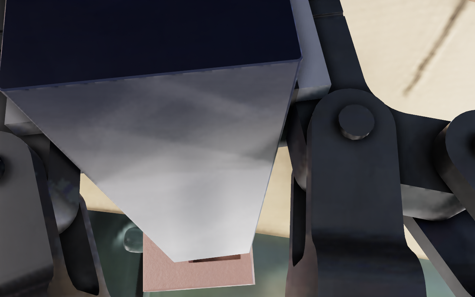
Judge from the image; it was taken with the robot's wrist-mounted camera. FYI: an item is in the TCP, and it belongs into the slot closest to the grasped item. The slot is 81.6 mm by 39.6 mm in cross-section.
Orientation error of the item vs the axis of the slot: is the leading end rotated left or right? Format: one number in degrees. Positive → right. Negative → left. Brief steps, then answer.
Leading end at (203, 176)
50 mm back along its center line: (195, 134)
If it were straight, that would be at (182, 141)
The difference has a component of 12.5 px right
At about 2.69 px/mm, that's 12.5 / 2.69 = 4.6 mm
Its back end leans asin(4.6 / 50) = 5° that way, so its leading end points left
Answer: -5
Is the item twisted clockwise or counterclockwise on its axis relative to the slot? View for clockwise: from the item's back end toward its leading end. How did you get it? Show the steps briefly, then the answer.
Across its leading end, its midline runs from (167, 180) to (239, 172)
Matched to the slot, that would run from (167, 178) to (239, 174)
So it's rolled about 3° counterclockwise
Answer: Counterclockwise
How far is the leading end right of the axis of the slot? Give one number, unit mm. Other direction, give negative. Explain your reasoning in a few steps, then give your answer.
Leading end at (203, 176), slot at (211, 207)
Gap along the axis ≈ 135.2 mm
Pushed straight in, it lands at (230, 221)
Its miss has a component of 19.1 px right
Scale that way ≈ 1.28 px/mm
Offset = 19.1 / 1.28 = 14.9 mm
Answer: 14.9
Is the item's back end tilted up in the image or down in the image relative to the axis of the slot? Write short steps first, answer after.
Leading end at (203, 176)
50 mm back along its center line: (195, 134)
If it were straight, that would be at (182, 141)
The difference has a component of 7.0 px up in the image
At about 2.56 px/mm, that's 7.0 / 2.56 = 2.7 mm
Its back end leans asin(2.7 / 50) = 3° that way, so its leading end points down in the image
Answer: Up
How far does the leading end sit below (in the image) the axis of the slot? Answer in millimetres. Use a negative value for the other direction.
10.8
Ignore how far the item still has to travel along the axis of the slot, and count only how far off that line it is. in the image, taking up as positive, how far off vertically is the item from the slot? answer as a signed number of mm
-10.8 mm
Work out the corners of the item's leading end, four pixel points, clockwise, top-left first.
(162, 108), (230, 101), (250, 252), (173, 262)
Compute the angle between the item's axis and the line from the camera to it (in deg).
18
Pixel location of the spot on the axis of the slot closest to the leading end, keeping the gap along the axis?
(173, 155)
